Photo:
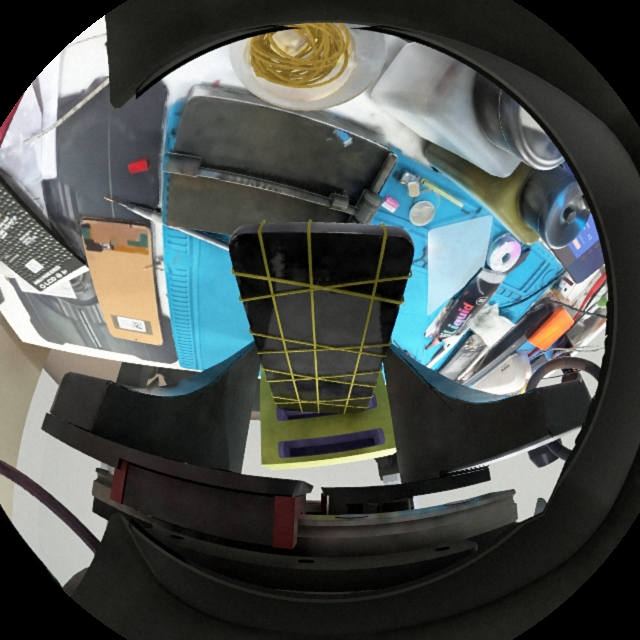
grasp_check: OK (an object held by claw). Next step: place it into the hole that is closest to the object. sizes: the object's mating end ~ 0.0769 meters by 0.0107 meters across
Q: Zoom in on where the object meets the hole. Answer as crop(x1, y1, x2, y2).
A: crop(130, 170, 440, 480)
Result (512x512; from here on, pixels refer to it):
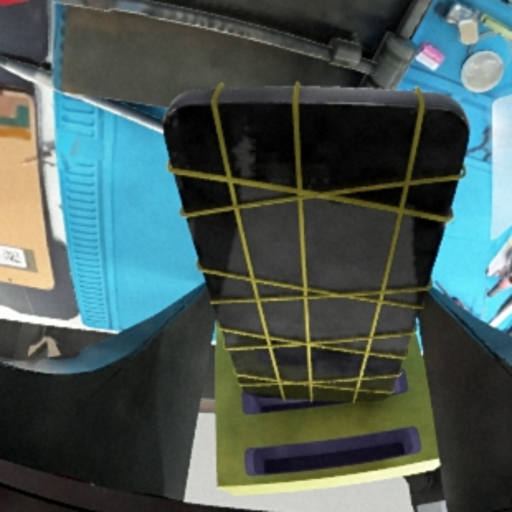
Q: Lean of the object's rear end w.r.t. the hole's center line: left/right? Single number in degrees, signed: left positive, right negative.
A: -5
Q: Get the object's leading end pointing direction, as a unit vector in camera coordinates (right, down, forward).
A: [0.01, 0.68, 0.73]
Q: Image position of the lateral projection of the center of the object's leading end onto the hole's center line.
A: (324, 390)
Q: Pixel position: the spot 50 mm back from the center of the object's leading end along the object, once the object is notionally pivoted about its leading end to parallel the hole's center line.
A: (307, 354)
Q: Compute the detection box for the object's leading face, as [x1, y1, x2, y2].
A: [256, 384, 376, 403]
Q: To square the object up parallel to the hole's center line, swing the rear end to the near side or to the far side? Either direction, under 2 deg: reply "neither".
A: near side
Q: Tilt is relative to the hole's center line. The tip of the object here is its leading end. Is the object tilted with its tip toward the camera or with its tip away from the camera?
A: It's tilted 2° with its tip toward the camera.
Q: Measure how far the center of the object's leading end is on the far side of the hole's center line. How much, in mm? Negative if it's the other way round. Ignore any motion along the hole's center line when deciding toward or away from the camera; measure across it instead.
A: -1.1
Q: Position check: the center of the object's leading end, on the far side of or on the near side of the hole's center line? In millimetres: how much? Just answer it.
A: near side, 1.1 mm
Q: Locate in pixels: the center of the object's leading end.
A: (316, 394)
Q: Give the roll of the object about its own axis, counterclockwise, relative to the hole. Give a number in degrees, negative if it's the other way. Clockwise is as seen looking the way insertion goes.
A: -9
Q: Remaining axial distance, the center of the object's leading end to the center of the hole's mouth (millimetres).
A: Can't tell exactly from this far: about 0 to 14 mm. A closer look would settle it.
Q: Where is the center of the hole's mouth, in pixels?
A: (324, 392)
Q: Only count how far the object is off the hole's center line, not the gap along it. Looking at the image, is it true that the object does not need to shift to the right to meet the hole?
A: No
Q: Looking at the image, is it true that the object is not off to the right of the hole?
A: Yes
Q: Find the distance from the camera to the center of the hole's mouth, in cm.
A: 22.8 cm
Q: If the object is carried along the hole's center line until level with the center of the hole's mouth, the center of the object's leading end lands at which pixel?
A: (317, 396)
